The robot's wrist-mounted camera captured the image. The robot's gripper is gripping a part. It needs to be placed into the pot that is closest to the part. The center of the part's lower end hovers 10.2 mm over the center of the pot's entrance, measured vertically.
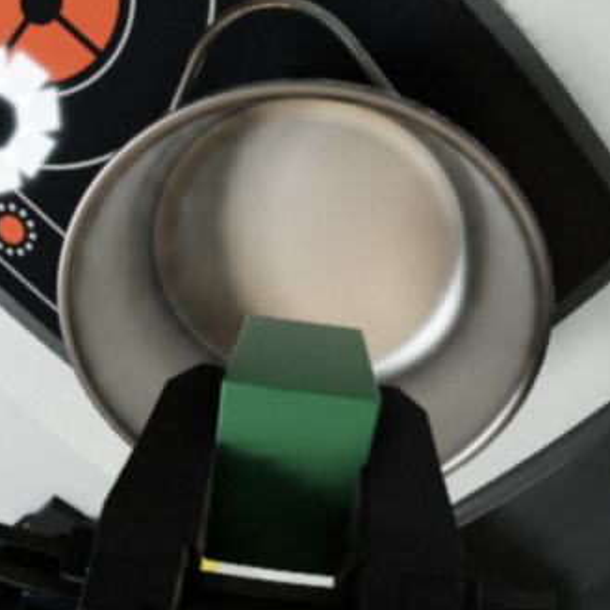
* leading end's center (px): (293, 399)
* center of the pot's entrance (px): (301, 345)
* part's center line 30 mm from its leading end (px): (287, 467)
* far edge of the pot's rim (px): (284, 506)
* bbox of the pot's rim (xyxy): [66, 94, 541, 507]
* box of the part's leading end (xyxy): [229, 312, 362, 476]
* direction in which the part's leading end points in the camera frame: [0.10, -0.18, 0.98]
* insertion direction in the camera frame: [0.12, -0.42, 0.90]
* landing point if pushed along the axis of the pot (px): (295, 373)
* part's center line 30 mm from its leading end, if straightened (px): (283, 497)
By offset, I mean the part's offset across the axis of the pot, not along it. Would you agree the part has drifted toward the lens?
No
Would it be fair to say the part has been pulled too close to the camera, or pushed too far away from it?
pushed
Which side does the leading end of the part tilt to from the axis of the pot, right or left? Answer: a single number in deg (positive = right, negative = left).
-1
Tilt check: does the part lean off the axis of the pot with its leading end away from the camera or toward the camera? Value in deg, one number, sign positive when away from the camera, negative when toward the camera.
14
